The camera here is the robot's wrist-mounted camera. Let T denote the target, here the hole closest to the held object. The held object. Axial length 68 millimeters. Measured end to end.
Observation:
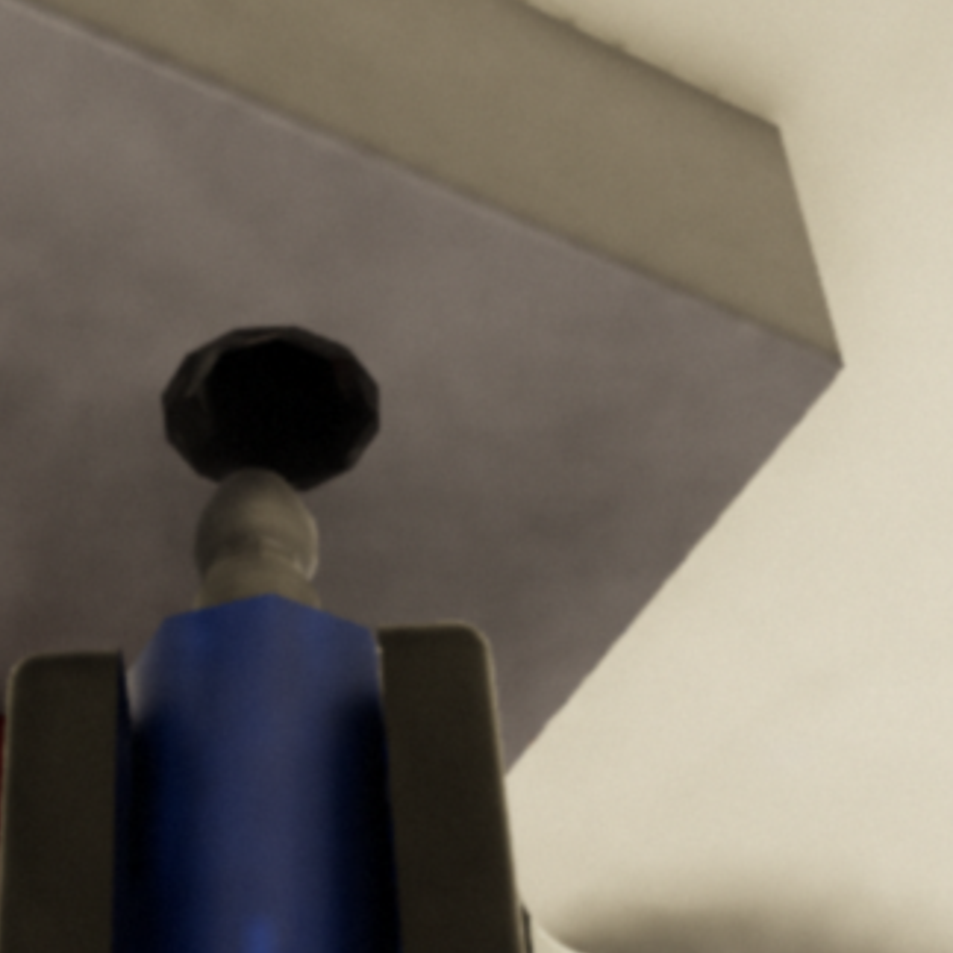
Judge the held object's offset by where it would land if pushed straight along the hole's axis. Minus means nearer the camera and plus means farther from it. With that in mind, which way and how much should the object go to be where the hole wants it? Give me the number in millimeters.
+2.4 mm

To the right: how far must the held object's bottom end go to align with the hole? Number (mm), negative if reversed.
1.5

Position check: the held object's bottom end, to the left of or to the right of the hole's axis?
left

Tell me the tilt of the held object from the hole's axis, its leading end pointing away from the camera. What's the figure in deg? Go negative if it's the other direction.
0

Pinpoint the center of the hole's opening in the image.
(271, 412)

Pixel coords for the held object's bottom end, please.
(253, 494)

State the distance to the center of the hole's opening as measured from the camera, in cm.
18.9 cm

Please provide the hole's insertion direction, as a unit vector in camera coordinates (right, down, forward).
[-0.10, -0.75, 0.66]

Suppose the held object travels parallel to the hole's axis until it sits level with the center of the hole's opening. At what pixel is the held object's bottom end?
(249, 386)

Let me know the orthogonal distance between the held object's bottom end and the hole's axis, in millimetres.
2.8
